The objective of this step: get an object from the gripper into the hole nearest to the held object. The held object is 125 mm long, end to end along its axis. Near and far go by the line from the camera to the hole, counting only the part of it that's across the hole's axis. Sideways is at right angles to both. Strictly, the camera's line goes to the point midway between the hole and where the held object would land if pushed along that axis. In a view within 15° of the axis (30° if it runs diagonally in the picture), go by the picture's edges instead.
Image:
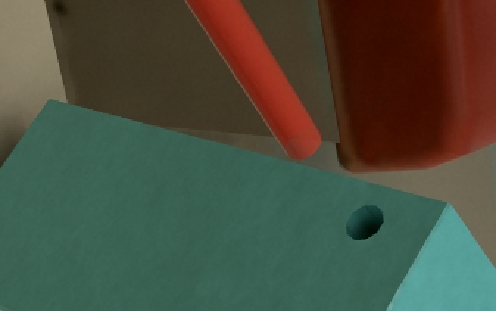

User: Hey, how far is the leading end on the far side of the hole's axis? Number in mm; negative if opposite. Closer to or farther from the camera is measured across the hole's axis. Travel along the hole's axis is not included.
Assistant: -7
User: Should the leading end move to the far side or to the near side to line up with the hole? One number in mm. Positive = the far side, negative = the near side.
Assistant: 7
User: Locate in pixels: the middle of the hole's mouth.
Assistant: (364, 222)
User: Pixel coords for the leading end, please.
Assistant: (303, 144)
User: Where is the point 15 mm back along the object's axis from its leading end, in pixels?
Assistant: (256, 70)
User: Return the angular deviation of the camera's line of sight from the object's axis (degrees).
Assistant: 47
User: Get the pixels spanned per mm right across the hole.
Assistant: 6.2
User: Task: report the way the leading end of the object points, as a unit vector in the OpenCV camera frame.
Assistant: [0.34, 0.49, 0.80]
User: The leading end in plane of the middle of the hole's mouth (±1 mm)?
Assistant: No
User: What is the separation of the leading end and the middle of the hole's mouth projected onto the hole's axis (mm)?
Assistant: 27
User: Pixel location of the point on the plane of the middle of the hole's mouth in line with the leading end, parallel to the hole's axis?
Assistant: (385, 245)
